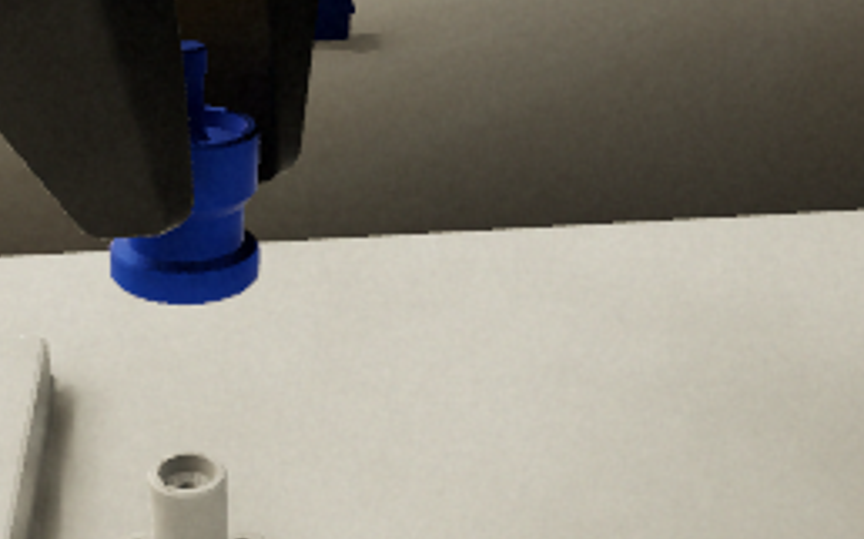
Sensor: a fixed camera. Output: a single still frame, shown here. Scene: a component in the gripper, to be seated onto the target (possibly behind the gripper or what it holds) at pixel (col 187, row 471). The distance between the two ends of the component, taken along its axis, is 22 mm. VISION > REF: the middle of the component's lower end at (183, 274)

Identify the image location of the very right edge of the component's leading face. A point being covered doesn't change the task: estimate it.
(259, 273)
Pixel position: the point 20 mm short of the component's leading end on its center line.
(185, 69)
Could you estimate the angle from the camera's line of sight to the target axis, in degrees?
55°
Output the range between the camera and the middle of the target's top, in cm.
11.1 cm
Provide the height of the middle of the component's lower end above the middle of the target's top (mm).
22 mm
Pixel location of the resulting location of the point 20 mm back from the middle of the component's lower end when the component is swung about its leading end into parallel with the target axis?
(176, 69)
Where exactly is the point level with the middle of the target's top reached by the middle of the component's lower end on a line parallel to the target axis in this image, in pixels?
(190, 457)
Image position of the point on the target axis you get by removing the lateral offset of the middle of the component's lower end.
(180, 285)
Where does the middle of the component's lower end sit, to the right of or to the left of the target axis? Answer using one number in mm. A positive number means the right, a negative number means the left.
0
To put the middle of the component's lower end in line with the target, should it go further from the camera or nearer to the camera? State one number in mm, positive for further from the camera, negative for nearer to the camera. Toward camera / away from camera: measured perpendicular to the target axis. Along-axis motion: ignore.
-3
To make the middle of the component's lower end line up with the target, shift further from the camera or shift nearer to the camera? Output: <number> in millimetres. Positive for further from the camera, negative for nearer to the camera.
-3
